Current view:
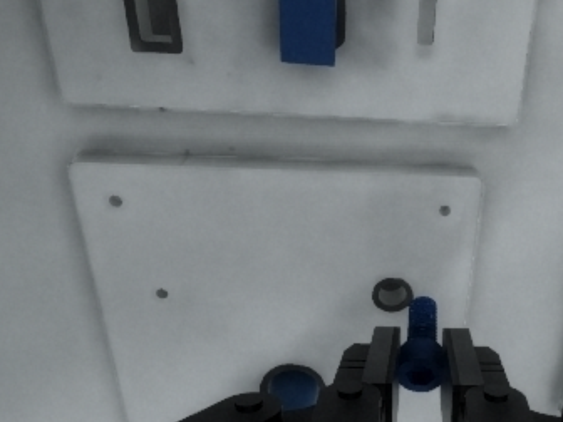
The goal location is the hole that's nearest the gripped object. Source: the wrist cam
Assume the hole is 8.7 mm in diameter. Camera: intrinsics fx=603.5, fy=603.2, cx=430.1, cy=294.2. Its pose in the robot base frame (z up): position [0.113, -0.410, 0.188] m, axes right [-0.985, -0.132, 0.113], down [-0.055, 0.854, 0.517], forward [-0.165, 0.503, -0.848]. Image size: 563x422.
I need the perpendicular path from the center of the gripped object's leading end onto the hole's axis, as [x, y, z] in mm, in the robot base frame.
[8.0, 3.7, 0.0]
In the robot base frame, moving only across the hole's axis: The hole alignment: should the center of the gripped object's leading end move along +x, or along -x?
+x
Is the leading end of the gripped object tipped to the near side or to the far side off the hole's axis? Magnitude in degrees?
6.4° to the near side
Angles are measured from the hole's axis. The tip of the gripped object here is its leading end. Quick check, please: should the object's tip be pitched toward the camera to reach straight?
No
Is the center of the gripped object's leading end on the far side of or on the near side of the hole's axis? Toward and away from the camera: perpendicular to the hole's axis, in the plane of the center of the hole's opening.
Near side
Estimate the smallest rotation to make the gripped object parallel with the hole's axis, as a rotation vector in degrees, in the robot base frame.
[8, -6, 0]
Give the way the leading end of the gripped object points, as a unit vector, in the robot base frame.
[-0.11, -0.14, -0.98]
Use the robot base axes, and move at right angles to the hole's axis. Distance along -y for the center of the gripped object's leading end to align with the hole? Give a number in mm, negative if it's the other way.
-4
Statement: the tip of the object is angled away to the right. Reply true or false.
true
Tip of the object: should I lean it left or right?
Left.
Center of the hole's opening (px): (392, 295)
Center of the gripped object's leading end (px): (422, 305)
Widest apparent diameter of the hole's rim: 28 px
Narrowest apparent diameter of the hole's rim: 24 px
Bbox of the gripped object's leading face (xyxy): [409, 295, 436, 316]
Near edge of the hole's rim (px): (390, 283)
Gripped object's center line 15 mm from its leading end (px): (421, 340)
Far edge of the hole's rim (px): (394, 307)
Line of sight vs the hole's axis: 31.5°
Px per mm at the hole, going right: 3.2
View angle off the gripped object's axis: 39.7°
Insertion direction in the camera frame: [-0.11, -0.52, 0.85]
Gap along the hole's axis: 11 mm
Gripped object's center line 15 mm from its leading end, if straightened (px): (428, 334)
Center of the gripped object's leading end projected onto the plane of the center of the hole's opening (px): (419, 286)
